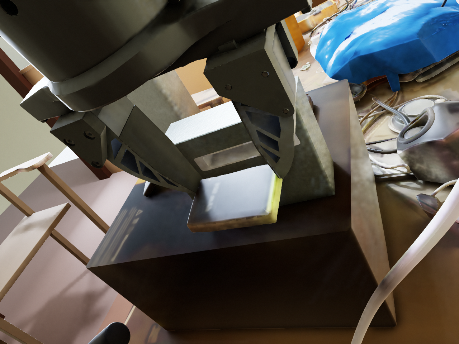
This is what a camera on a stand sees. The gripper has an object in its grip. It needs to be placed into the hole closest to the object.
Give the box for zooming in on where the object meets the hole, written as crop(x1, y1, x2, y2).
crop(140, 90, 320, 270)
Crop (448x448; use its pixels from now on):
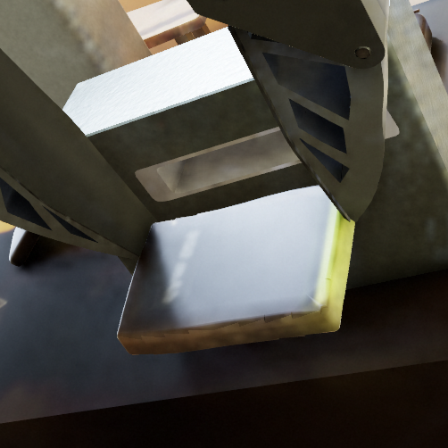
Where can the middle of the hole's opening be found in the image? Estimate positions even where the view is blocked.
(259, 154)
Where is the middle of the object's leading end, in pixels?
(245, 207)
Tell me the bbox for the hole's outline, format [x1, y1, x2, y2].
[154, 106, 373, 195]
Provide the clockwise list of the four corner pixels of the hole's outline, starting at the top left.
(154, 168), (358, 106), (373, 138), (173, 195)
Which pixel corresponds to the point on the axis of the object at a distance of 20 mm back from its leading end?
(235, 271)
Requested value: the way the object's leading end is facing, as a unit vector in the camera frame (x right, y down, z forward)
[0.13, -0.75, 0.64]
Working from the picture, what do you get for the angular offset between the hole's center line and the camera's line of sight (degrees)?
39
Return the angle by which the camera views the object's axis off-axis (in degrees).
50
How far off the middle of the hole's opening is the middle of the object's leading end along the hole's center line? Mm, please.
22.0 mm
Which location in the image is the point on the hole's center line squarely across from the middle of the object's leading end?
(244, 207)
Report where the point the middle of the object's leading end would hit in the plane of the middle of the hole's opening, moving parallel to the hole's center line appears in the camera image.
(259, 154)
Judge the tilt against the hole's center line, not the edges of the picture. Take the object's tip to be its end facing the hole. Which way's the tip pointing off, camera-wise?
Toward the camera.
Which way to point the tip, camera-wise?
Away from the camera.
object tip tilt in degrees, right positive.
-5
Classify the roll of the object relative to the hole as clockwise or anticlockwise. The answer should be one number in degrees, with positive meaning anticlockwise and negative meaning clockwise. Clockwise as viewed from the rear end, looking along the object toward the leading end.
-1
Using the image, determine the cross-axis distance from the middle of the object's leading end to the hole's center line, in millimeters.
0.2
